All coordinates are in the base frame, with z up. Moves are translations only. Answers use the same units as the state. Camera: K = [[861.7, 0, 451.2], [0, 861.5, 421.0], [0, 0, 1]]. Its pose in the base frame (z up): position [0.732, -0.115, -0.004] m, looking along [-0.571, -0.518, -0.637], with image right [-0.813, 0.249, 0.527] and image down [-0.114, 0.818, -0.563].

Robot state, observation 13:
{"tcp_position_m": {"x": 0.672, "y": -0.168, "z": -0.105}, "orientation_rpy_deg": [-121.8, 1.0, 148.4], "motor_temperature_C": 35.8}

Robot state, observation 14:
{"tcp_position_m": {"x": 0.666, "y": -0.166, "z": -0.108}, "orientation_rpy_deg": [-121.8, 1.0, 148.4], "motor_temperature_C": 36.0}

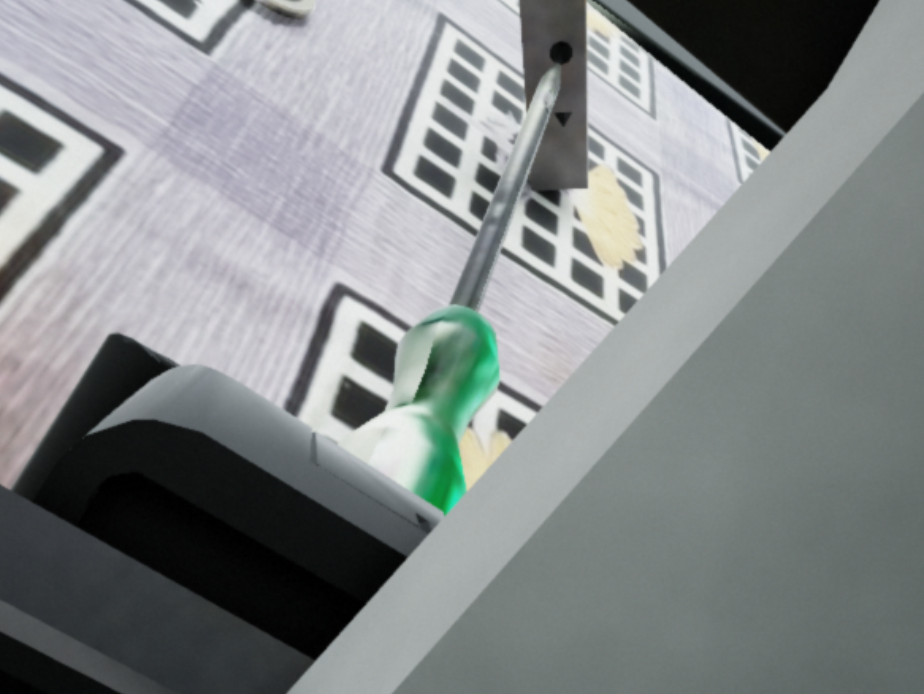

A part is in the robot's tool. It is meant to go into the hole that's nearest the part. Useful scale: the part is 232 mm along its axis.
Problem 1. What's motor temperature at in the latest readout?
36.0 C
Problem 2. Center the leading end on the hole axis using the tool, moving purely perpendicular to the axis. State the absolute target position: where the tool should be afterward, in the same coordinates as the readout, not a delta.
{"x": 0.667, "y": -0.166, "z": -0.105}
